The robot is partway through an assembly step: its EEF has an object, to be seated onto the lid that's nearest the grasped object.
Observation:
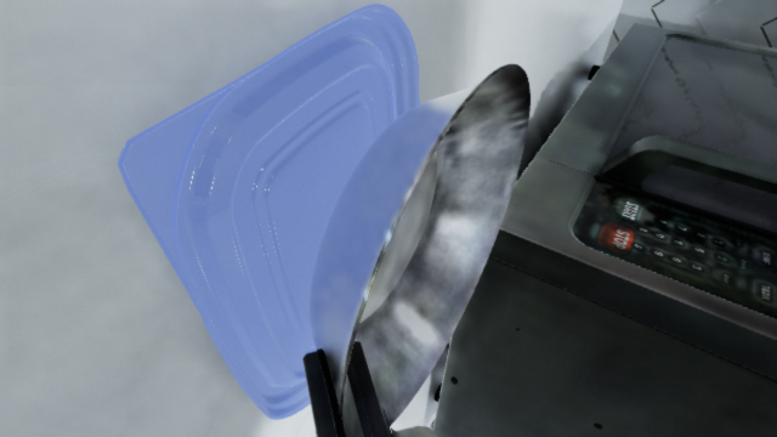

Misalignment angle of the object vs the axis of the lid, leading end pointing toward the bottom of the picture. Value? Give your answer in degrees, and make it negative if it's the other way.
0.2
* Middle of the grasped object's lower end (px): (386, 230)
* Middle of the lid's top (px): (342, 241)
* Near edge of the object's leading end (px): (331, 200)
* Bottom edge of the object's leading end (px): (333, 346)
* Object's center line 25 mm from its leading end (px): (446, 257)
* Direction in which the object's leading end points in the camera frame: [-0.85, -0.36, 0.38]
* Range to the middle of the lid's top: 17.5 cm
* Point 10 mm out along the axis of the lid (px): (363, 251)
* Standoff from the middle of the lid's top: 15 mm
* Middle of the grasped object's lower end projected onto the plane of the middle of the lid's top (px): (354, 216)
